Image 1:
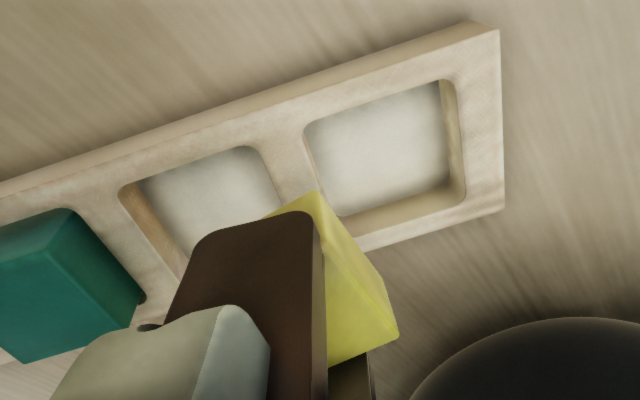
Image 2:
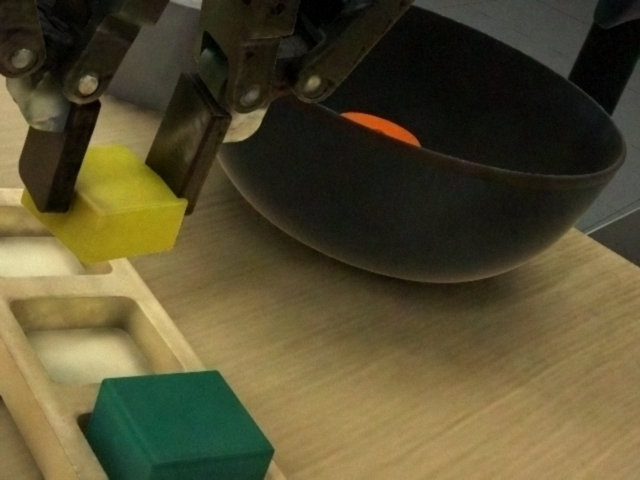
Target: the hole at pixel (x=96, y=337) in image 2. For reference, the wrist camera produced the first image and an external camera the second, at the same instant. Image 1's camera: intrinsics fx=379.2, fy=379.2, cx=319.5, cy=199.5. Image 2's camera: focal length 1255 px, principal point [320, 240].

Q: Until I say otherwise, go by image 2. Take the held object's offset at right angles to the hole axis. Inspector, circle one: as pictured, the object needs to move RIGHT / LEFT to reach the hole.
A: Right

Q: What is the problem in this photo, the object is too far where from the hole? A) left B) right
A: A

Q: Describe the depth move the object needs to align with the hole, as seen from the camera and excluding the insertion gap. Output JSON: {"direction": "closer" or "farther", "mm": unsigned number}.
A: {"direction": "closer", "mm": 18.6}

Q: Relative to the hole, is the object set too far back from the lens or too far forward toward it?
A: Too far back from the lens, 18.6 mm.

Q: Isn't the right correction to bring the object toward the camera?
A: Yes

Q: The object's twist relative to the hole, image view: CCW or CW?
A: CCW
